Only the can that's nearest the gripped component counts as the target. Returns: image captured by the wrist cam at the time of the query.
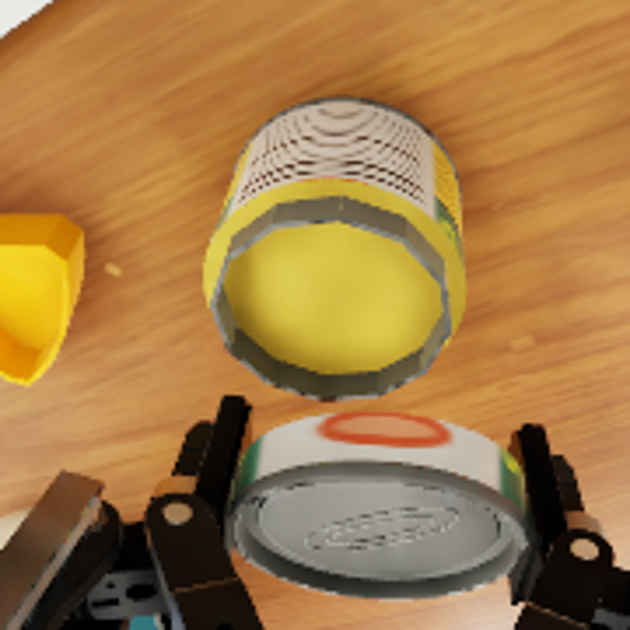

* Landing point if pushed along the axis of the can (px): (386, 387)
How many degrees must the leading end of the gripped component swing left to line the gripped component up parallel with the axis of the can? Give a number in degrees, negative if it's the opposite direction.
0
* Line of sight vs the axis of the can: 41°
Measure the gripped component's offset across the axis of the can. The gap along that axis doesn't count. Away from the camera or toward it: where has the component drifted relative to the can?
Away from it
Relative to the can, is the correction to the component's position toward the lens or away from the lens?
Toward the lens
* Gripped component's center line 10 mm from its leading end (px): (377, 531)
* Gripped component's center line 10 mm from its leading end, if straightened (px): (378, 528)
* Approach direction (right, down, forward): [0.10, -0.64, 0.76]
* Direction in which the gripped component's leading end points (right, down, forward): [0.11, -0.75, 0.65]
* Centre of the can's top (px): (329, 318)
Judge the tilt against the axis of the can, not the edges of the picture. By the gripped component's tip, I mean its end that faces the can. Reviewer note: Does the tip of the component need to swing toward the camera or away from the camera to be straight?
The tip needs to swing 9° away from the camera.
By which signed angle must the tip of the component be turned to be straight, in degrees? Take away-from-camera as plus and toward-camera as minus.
+9°
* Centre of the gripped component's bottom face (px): (380, 490)
